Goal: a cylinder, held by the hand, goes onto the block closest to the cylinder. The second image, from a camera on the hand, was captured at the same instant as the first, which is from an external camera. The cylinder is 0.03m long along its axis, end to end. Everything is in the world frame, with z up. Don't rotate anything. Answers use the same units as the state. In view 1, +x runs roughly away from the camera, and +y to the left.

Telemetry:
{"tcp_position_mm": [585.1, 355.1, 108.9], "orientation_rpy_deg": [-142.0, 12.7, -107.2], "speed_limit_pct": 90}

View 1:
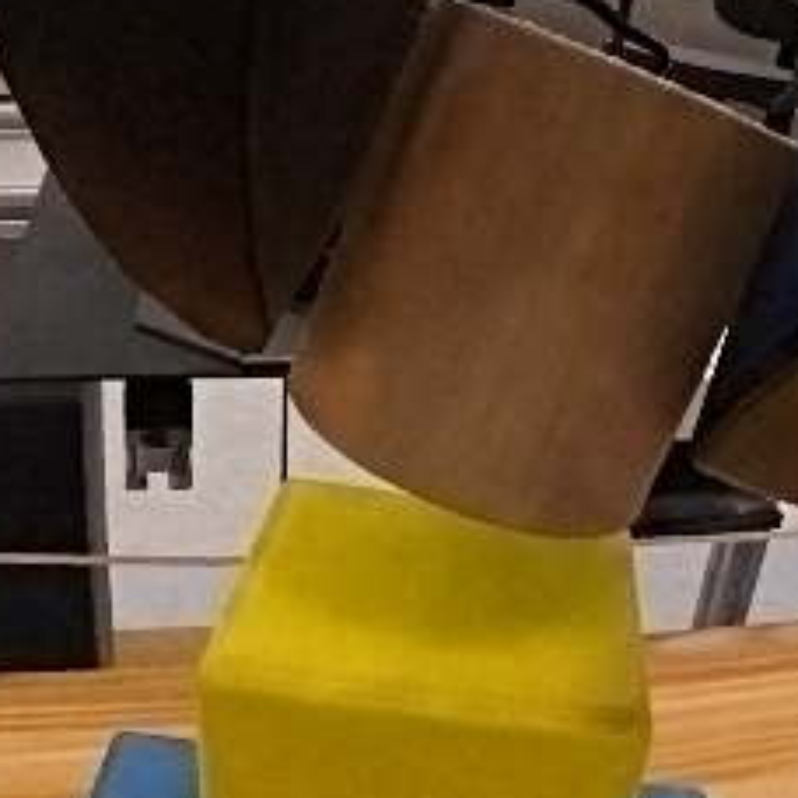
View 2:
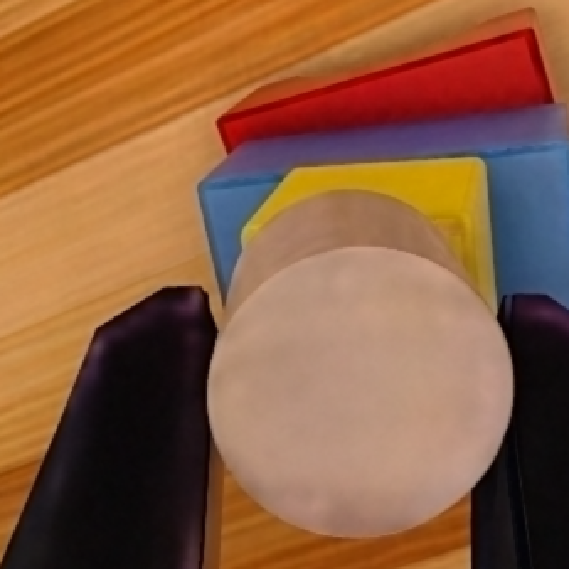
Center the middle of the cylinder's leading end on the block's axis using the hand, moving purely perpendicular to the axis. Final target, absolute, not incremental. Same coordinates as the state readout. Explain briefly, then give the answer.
Now at [585.1, 355.1, 108.9]
Move by [-6.9, 1.1, 0.0]
x: 585.1 - 6.9 = 578.2
y: 355.1 + 1.1 = 356.2
z: 108.9 + 0.0 = 108.9
Answer: [578.2, 356.2, 108.9]
